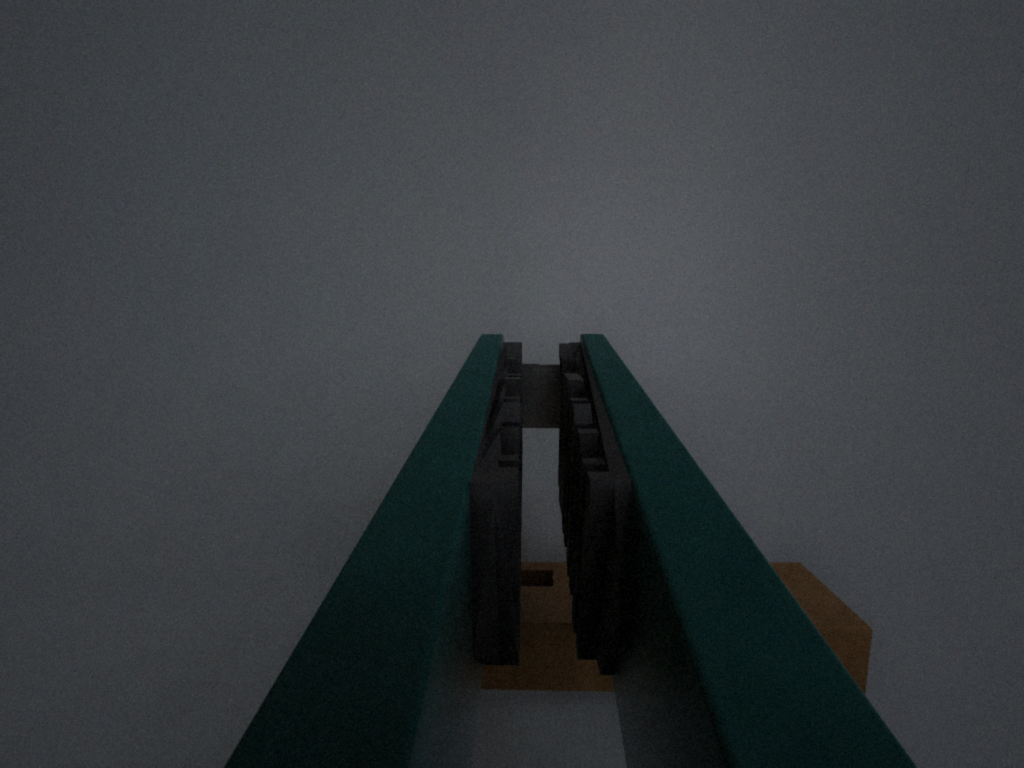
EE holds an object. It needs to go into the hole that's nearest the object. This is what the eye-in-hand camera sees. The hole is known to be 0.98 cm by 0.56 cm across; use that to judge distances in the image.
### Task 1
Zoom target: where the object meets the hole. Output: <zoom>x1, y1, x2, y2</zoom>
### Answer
<zoom>370, 320, 690, 640</zoom>
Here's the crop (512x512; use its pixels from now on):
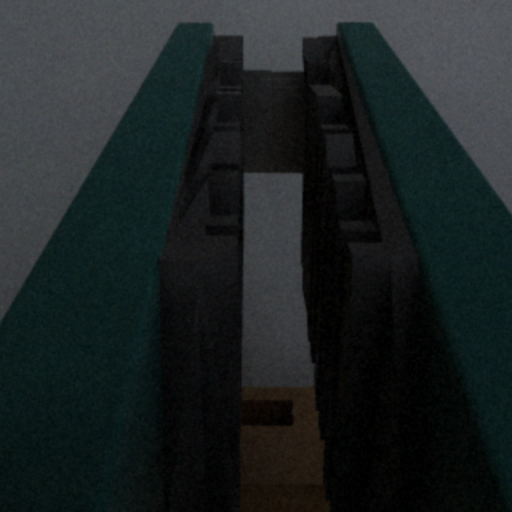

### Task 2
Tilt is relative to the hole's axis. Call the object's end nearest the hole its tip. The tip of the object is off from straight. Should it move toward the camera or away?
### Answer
toward

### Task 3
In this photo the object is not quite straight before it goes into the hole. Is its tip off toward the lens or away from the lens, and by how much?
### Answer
Away from the lens, 15.9°

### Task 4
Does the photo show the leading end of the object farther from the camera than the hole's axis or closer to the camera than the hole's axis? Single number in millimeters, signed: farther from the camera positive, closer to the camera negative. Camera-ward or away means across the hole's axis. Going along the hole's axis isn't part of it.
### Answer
2.1

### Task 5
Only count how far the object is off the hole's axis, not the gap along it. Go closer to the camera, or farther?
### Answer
Closer.
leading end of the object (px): (269, 163)
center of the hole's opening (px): (255, 412)
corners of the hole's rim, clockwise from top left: (219, 399), (292, 400), (294, 426), (216, 425)
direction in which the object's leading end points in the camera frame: [0.02, 0.91, 0.42]
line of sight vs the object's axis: 60.3 degrees
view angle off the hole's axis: 57.1 degrees

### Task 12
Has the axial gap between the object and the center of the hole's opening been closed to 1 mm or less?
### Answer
no
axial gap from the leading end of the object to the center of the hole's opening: 32.7 mm
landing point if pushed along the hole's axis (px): (273, 403)
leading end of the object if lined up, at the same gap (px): (250, 167)
